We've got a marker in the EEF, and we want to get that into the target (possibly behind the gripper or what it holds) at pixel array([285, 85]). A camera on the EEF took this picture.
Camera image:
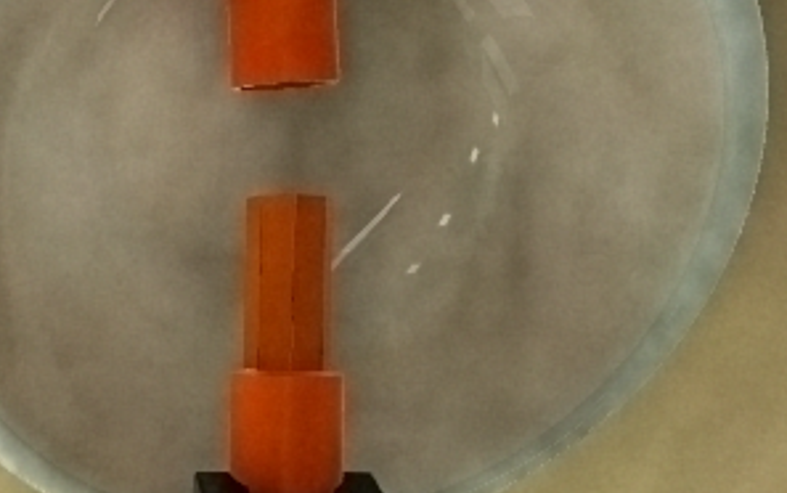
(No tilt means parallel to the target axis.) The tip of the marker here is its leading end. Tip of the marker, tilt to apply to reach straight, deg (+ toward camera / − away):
8°
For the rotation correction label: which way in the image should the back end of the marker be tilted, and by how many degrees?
Right, 4°
